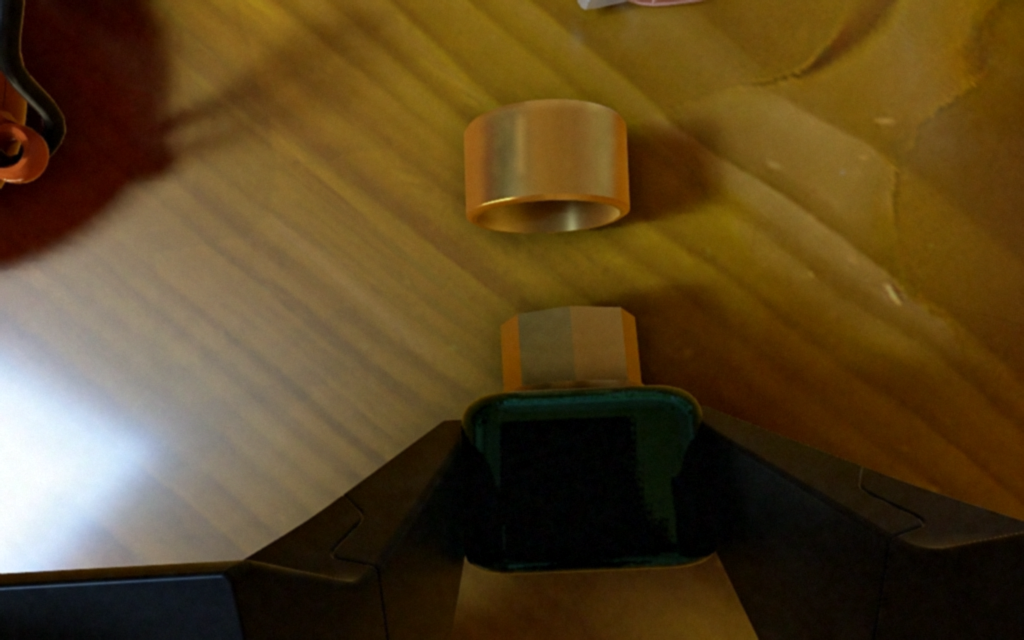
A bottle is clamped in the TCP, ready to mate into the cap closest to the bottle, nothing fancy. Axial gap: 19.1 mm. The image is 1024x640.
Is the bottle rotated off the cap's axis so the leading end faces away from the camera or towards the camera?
Away

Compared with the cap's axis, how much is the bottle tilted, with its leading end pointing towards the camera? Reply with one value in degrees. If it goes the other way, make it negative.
-11

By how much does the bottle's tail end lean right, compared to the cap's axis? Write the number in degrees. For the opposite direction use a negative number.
1

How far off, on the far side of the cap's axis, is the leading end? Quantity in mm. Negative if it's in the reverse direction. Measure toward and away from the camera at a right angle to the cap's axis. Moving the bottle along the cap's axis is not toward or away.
2.9

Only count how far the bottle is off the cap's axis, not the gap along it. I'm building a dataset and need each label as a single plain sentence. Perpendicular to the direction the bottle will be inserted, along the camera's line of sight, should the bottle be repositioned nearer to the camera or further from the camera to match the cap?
It should be repositioned nearer to the camera.
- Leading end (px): (567, 319)
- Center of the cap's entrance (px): (547, 218)
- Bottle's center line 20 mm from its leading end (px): (574, 425)
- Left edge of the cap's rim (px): (476, 221)
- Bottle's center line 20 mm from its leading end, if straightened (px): (571, 425)
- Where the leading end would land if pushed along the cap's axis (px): (563, 220)
